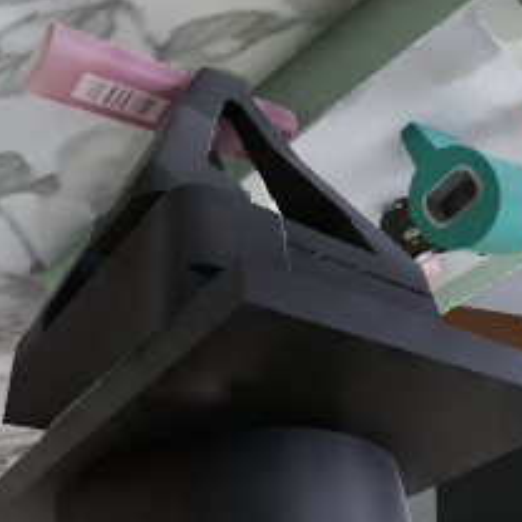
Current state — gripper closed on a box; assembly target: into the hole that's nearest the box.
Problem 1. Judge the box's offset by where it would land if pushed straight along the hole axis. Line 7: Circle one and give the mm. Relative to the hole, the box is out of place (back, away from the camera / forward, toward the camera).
Back, away from the camera, 3.0 mm
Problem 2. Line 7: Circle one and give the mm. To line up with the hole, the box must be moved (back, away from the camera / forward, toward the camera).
Forward, toward the camera, 3.0 mm
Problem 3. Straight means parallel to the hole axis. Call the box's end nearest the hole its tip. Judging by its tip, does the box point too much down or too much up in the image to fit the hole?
down
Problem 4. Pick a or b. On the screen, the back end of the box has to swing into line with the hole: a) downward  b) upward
a
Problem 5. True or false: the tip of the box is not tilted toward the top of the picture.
True
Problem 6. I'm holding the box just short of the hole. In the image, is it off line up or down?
up
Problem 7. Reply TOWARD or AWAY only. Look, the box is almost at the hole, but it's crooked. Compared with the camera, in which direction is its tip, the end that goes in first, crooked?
TOWARD
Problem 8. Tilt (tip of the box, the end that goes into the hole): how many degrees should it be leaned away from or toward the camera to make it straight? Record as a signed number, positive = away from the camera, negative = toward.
5°
